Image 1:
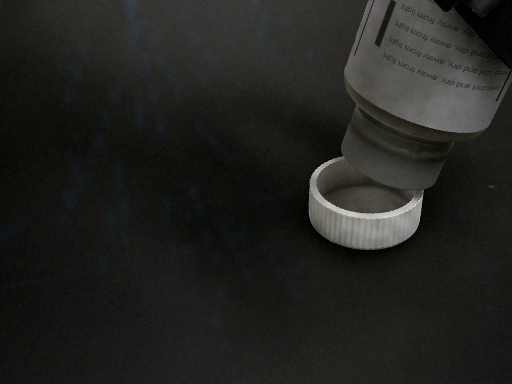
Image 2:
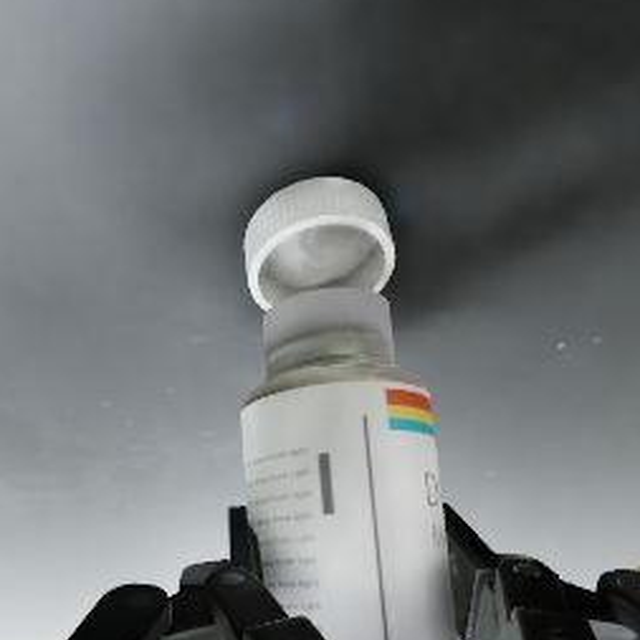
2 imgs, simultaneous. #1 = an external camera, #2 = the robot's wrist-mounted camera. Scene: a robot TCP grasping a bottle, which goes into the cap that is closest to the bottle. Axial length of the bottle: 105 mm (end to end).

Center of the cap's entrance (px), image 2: (321, 274)

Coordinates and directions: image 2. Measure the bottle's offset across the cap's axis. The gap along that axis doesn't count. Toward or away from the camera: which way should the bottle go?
Toward the camera

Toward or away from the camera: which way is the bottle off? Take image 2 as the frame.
Away from the camera
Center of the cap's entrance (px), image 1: (366, 183)
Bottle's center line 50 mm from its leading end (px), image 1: (445, 26)
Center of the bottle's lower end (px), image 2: (325, 316)
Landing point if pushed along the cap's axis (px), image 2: (321, 294)

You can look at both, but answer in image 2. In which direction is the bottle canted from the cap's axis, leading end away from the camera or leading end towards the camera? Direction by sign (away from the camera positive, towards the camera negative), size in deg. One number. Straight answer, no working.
-15

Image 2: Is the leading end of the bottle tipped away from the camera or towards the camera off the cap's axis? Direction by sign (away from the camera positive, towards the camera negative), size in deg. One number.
-15
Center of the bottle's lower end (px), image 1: (388, 161)
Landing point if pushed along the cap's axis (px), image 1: (386, 179)
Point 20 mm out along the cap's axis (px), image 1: (369, 134)
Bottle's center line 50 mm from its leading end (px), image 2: (340, 494)

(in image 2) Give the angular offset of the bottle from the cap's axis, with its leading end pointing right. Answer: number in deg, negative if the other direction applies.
5

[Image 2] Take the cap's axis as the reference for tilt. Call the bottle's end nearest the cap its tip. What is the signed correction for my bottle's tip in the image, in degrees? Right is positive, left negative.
-5°
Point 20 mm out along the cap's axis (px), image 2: (332, 333)
